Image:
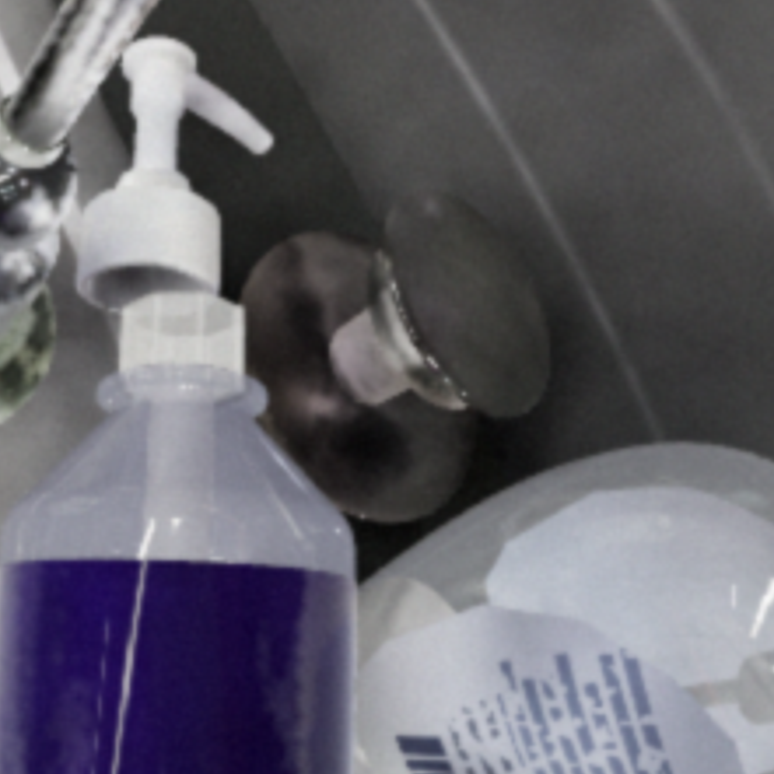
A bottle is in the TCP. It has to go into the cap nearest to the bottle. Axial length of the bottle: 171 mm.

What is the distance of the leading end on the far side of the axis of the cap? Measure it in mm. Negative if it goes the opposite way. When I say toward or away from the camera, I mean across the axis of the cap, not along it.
-17.3
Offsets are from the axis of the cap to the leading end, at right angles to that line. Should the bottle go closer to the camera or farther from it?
Farther
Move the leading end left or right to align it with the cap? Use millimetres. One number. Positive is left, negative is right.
+6.1
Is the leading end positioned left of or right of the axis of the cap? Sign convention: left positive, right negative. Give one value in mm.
-6.1
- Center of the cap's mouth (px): (147, 291)
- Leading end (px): (184, 317)
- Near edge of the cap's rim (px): (147, 265)
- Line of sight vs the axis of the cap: 66°
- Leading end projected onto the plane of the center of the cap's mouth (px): (187, 247)
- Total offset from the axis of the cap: 18.3 mm
